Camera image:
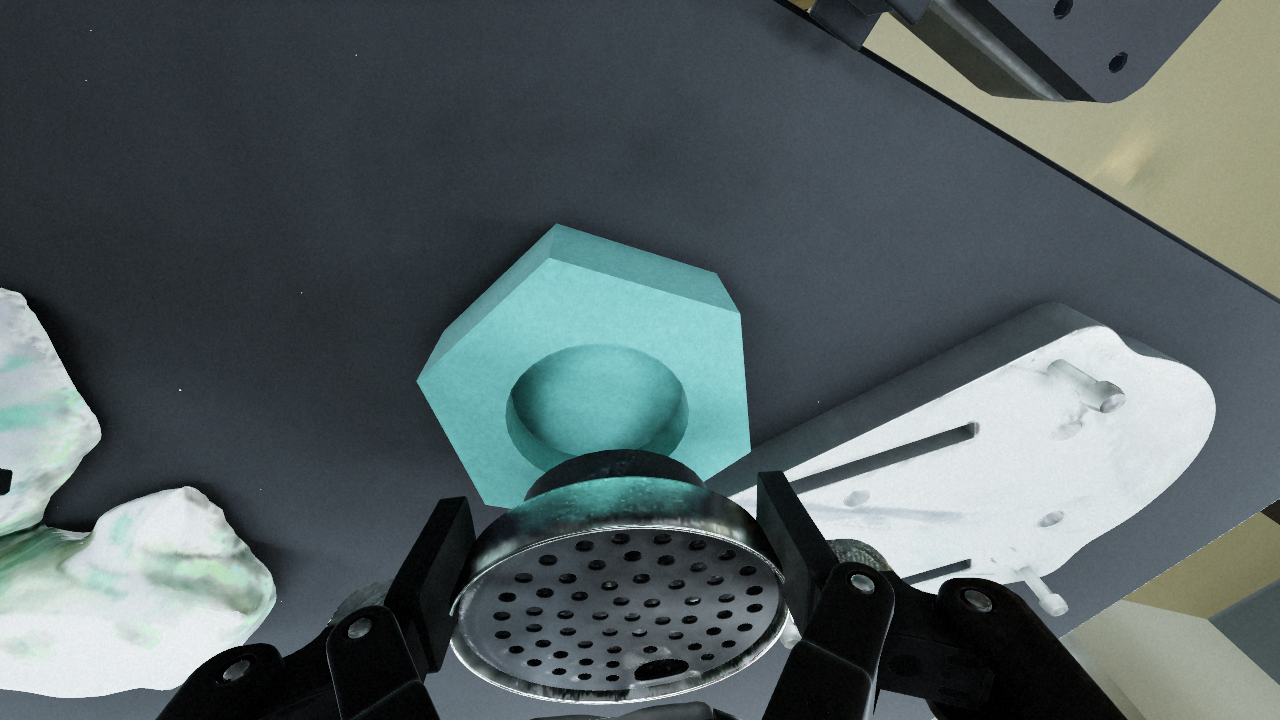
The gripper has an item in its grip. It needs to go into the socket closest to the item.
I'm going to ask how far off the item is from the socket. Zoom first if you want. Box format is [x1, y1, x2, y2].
[390, 220, 890, 720]
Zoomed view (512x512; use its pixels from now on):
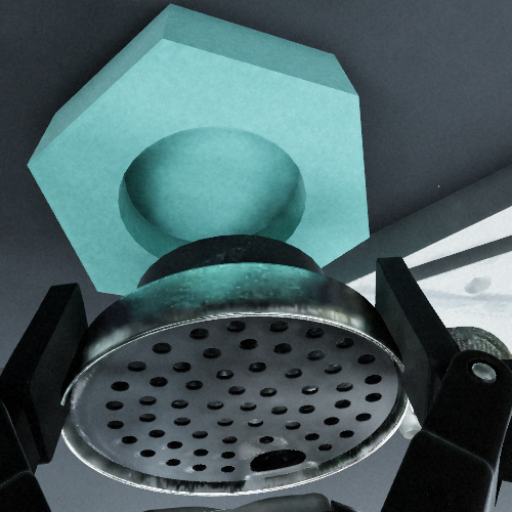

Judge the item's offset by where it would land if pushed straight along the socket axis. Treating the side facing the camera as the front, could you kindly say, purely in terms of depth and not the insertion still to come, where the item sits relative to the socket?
Behind it

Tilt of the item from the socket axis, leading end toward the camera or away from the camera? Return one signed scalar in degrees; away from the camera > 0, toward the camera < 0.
-1.4

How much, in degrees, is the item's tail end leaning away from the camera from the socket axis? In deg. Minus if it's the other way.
1.4

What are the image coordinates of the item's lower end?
(232, 302)

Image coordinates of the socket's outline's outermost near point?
(209, 124)

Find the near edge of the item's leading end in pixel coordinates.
(230, 232)

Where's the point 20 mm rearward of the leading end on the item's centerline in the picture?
(236, 361)

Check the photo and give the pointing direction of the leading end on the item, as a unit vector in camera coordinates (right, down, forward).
[-0.09, -0.56, 0.83]

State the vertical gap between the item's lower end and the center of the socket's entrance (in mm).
32 mm

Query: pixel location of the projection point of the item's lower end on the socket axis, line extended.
(215, 272)
